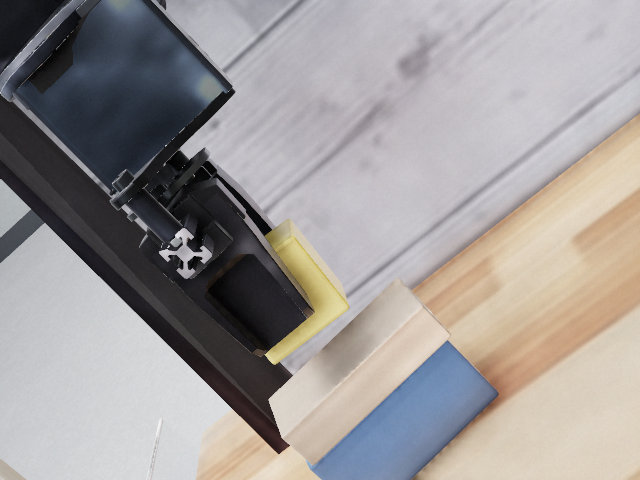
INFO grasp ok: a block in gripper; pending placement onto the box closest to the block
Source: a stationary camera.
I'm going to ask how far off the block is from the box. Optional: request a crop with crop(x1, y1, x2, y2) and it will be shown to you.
crop(220, 190, 510, 480)
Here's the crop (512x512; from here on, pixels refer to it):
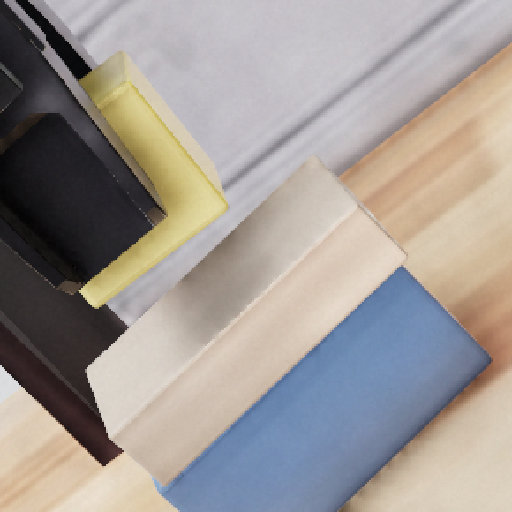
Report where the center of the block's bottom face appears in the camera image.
(158, 237)
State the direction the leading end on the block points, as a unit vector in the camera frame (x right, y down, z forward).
[0.60, 0.77, 0.22]
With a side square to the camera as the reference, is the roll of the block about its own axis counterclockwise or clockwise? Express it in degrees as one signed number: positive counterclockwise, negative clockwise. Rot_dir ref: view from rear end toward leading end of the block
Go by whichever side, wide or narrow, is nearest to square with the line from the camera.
-8
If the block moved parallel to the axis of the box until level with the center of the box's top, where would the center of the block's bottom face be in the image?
(213, 289)
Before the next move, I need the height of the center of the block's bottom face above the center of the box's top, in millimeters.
15
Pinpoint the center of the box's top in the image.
(213, 289)
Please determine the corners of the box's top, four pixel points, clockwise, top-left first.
(83, 369), (312, 151), (357, 202), (107, 438)
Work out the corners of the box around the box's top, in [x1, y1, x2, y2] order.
[83, 151, 357, 438]
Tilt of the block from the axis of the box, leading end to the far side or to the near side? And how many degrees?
6° to the near side
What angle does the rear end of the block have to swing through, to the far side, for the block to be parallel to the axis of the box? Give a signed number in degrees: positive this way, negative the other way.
-6
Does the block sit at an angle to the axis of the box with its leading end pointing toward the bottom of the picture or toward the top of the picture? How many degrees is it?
7° down
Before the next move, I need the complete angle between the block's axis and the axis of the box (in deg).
9
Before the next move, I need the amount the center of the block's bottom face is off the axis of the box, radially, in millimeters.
0
